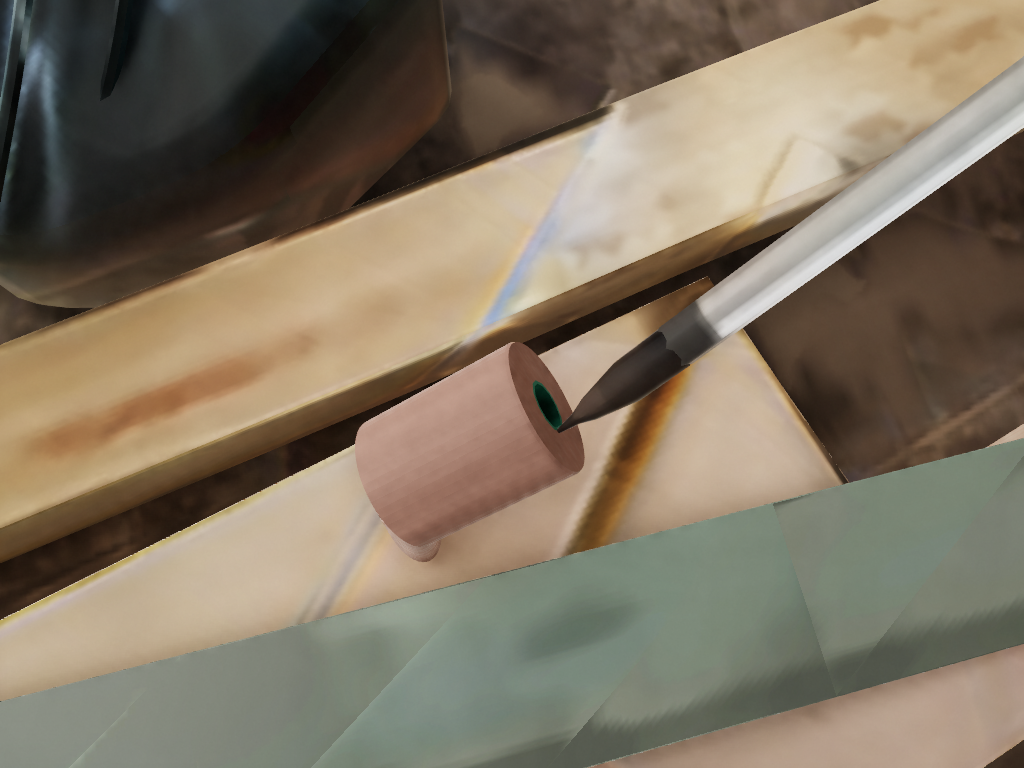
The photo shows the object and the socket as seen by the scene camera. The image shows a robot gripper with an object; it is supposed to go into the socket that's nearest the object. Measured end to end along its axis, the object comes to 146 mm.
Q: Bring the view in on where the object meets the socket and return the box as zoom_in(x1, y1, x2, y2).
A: zoom_in(490, 330, 730, 570)
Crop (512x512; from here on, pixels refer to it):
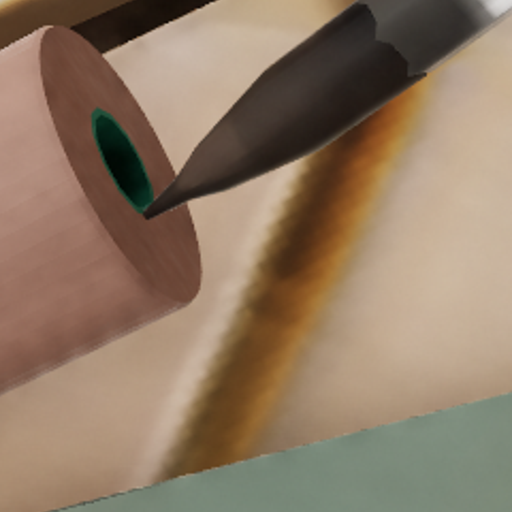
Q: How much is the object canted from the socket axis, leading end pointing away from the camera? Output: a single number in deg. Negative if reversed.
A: +4
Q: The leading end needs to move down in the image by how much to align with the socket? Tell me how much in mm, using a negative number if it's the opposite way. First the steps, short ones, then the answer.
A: Leading end at (145, 216), socket at (123, 162)
Gap along the axis ≈ 2.1 mm
Pushed straight in, it lands at (123, 227)
Its miss has a component of 58.4 px down in the image
Scale that way ≈ 12.17 px/mm
Offset = 58.4 / 12.17 = 4.8 mm
Final answer: -4.8
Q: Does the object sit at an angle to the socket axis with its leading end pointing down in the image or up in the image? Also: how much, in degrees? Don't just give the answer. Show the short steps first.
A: Leading end at (145, 216)
20 mm back along its center line: (344, 71)
If it were straight, that would be at (368, 104)
The difference has a component of 40.5 px up in the image
At about 13.13 px/mm, that's 40.5 / 13.13 = 3.1 mm
Its rear end leans asin(3.1 / 20) = 9° that way, so its leading end points down in the image
Final answer: down, 9 deg
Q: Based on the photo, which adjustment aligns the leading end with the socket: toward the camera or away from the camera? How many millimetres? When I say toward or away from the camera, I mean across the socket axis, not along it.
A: away, 8.0 mm
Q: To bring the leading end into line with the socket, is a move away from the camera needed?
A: yes
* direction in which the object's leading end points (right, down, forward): [-0.74, 0.57, 0.37]
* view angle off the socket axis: 73 deg
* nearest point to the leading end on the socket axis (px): (144, 151)
